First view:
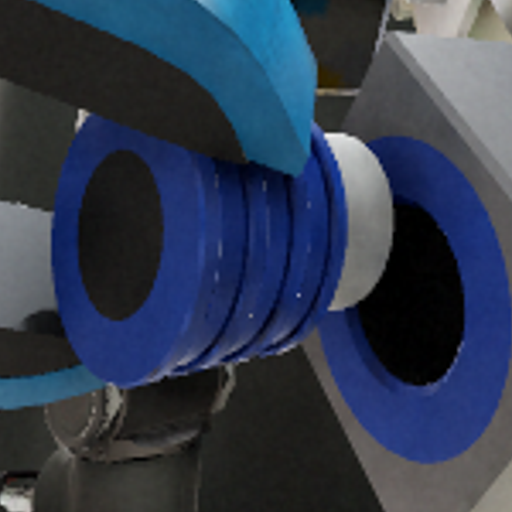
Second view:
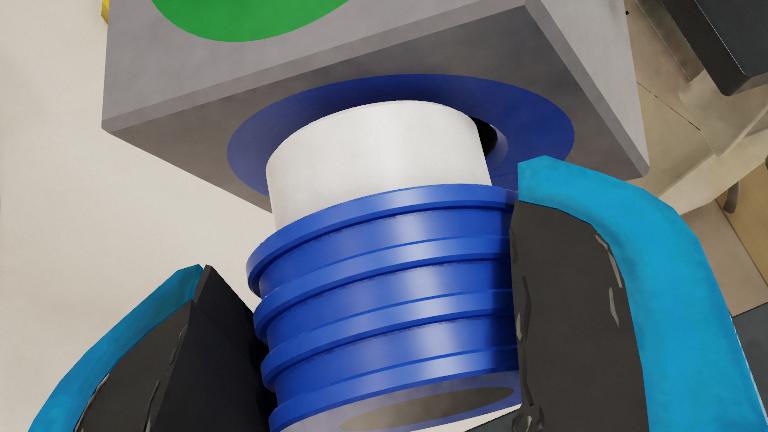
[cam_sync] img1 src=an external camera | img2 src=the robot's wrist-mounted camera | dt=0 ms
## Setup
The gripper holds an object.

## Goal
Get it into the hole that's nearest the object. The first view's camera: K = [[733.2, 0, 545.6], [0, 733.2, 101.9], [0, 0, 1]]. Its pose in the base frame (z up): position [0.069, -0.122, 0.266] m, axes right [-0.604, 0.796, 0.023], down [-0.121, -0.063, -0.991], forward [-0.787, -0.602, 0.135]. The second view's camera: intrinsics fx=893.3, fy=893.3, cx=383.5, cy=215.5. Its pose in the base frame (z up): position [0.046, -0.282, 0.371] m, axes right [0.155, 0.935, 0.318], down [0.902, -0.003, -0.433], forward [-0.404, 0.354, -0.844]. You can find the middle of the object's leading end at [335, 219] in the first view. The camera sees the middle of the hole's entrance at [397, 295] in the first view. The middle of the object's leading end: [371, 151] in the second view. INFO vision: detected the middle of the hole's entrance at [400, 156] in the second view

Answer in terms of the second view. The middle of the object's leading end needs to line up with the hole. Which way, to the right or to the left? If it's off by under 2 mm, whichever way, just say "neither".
Right
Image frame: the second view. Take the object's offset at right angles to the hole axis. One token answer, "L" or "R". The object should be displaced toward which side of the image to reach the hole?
R
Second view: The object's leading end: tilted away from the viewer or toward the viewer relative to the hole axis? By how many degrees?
Away, 1 deg
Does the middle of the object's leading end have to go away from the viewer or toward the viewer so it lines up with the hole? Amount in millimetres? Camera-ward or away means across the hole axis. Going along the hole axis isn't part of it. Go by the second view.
Away, 16.5 mm
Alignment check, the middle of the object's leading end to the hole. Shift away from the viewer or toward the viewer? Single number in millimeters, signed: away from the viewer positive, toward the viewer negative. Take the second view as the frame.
16.5
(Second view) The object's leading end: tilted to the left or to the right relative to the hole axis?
Left
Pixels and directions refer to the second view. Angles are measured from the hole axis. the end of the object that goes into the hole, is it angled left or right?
left
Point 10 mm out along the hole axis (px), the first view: [350, 306]
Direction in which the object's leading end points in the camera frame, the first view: [0.56, 0.08, 0.83]
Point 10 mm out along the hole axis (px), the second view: [403, 212]
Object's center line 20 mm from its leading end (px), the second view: [398, 277]
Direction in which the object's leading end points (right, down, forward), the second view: [-0.20, -0.92, 0.35]
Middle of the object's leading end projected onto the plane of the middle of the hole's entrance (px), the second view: [369, 115]
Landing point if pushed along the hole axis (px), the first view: [362, 216]
